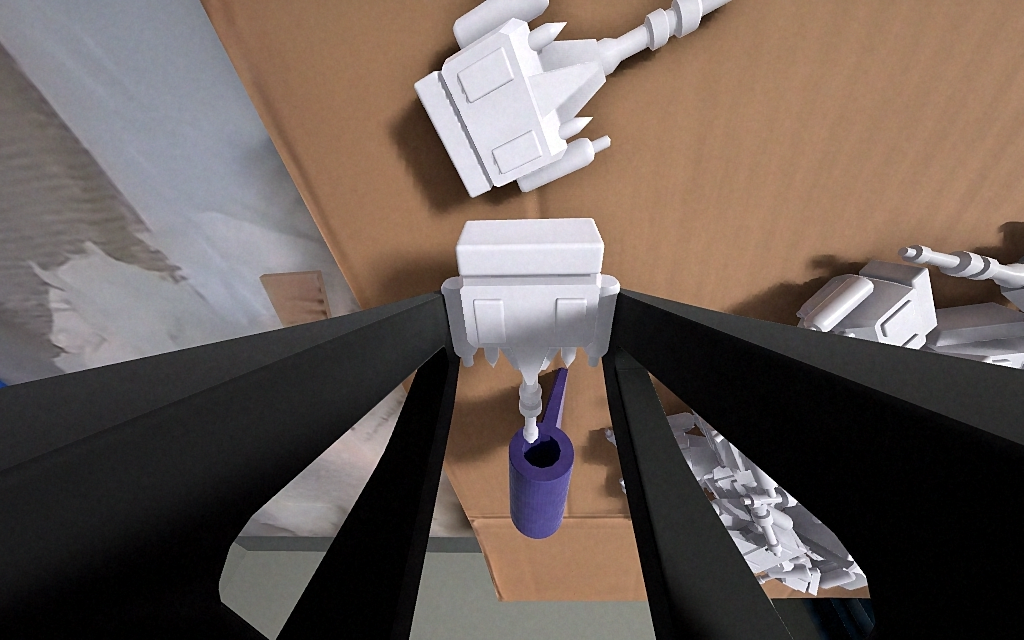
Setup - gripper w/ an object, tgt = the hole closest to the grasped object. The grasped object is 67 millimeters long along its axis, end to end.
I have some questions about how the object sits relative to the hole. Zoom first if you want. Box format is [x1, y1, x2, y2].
[470, 370, 600, 500]
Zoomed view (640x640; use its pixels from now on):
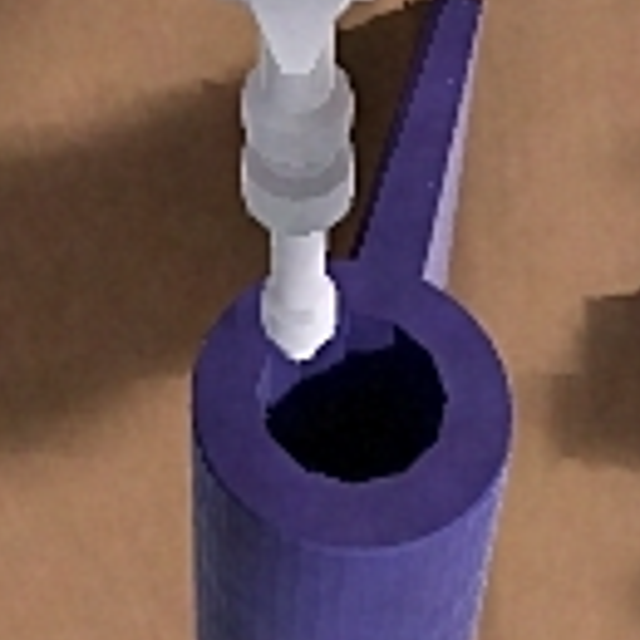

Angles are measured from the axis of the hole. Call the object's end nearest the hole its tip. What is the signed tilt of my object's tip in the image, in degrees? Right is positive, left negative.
2°

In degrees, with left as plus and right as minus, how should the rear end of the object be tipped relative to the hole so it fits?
-2°

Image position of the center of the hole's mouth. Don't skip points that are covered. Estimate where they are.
(351, 393)

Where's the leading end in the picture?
(299, 344)

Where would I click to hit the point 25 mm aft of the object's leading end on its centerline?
(296, 59)

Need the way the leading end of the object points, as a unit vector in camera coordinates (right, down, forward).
[0.04, 0.80, 0.60]

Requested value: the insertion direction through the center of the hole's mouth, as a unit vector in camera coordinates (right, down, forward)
[0.01, 0.80, 0.60]

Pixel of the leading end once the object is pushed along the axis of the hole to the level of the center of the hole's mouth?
(297, 384)
